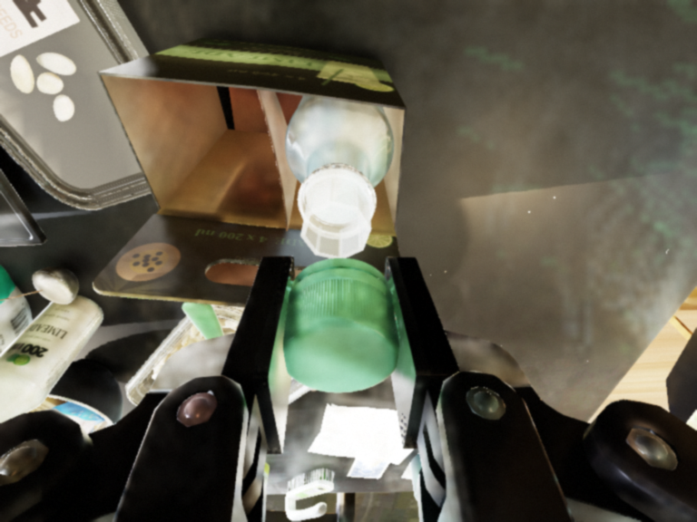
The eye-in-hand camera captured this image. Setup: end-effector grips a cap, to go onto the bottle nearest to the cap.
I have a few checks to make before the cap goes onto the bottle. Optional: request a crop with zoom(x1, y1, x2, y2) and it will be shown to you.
zoom(210, 170, 470, 430)
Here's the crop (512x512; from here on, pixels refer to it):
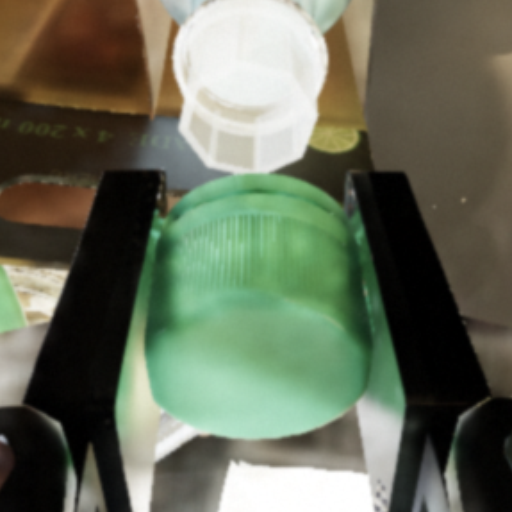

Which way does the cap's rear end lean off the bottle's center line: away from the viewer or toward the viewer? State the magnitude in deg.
0°

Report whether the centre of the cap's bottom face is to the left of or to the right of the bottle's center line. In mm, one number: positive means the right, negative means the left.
1.8

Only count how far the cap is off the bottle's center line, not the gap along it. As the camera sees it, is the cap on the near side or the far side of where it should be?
the far side

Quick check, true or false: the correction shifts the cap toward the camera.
True

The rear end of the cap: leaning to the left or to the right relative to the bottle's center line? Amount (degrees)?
Right, 1°

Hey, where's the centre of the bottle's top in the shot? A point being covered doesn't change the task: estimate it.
(247, 122)

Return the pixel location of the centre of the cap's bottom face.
(256, 249)

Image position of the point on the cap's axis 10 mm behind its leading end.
(257, 311)

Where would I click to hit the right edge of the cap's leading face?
(354, 251)

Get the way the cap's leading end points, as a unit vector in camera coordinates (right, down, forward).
[-0.03, -0.62, 0.79]

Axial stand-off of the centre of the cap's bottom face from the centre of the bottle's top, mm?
22.5 mm

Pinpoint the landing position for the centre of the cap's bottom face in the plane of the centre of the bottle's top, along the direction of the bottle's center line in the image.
(259, 145)

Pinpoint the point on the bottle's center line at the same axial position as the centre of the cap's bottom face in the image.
(242, 224)

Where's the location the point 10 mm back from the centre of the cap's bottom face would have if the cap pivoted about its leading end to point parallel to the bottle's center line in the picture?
(255, 311)
